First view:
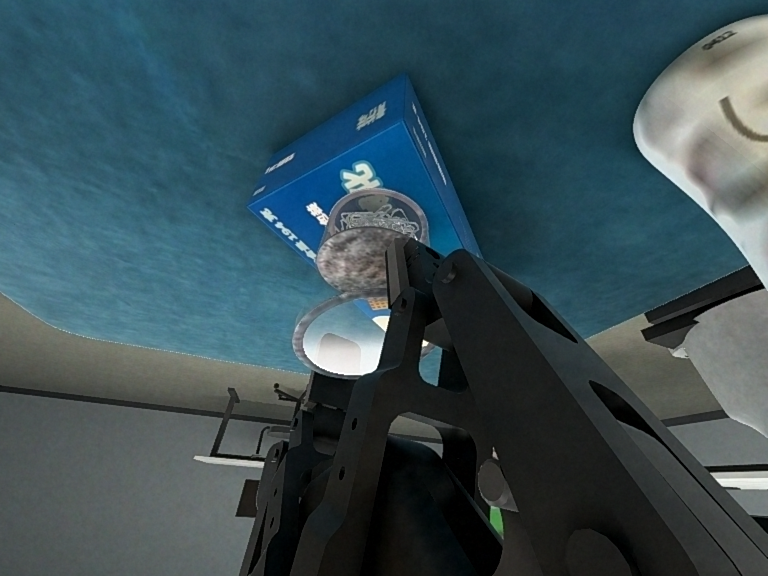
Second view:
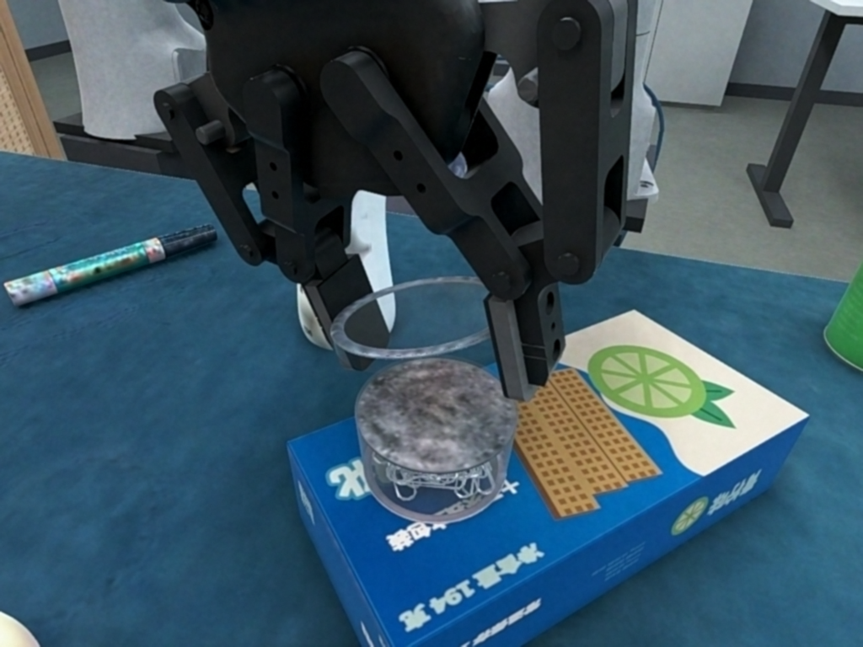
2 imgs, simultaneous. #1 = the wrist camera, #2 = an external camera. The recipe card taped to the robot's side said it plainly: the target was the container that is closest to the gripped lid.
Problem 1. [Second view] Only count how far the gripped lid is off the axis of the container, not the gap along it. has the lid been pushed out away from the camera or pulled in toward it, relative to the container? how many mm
pushed out away from the camera, 1 mm
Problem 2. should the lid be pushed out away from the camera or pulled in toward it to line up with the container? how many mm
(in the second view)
pulled in toward the camera, 1 mm
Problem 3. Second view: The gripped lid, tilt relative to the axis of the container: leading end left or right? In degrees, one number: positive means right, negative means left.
10
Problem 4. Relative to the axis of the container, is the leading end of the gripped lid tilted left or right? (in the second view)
right
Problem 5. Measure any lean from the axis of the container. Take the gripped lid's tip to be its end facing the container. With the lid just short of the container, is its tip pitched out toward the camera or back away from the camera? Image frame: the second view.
Out toward the camera
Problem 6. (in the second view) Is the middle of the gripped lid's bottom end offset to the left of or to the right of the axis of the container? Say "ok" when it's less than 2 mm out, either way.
left
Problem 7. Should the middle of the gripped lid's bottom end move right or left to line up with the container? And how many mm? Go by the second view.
right, 4 mm
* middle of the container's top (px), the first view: [373, 270]
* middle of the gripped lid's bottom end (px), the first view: [368, 330]
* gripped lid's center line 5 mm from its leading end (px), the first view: [370, 340]
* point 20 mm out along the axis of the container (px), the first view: [370, 303]
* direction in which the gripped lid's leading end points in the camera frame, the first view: [-0.15, -0.70, 0.70]
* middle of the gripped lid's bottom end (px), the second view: [427, 327]
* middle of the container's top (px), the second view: [436, 408]
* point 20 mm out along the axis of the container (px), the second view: [438, 366]
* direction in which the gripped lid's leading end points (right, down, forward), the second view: [0.15, 0.90, 0.40]
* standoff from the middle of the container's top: 35 mm
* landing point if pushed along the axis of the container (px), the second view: [426, 406]
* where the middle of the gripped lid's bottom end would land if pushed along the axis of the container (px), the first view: [375, 265]
